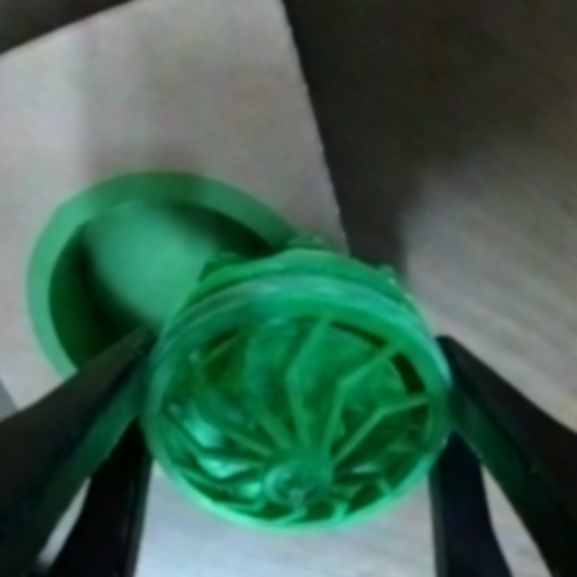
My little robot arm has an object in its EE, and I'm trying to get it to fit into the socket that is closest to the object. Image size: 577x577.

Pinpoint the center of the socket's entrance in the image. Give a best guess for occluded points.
[170, 324]
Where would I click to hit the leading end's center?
[295, 353]
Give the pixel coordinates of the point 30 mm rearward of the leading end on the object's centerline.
[295, 461]
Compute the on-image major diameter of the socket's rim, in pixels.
262 px
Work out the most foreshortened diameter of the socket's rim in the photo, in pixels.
216 px
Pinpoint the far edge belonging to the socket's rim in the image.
[162, 420]
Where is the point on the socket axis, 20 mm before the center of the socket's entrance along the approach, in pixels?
[147, 388]
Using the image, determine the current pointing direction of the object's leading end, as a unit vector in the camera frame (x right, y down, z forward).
[0.03, -0.33, 0.94]
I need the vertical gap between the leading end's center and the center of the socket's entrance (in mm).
1.9 mm
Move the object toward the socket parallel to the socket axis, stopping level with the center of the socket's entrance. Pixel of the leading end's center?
[295, 348]
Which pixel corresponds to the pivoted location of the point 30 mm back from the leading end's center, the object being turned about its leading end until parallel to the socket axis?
[295, 468]
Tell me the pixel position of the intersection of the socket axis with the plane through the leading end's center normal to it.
[168, 329]
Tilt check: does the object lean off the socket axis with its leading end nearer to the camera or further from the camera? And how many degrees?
Further, 3°
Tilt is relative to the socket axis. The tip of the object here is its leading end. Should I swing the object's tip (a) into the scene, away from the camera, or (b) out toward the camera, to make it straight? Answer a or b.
b
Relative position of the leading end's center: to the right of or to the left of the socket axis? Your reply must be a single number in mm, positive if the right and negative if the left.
+24.8
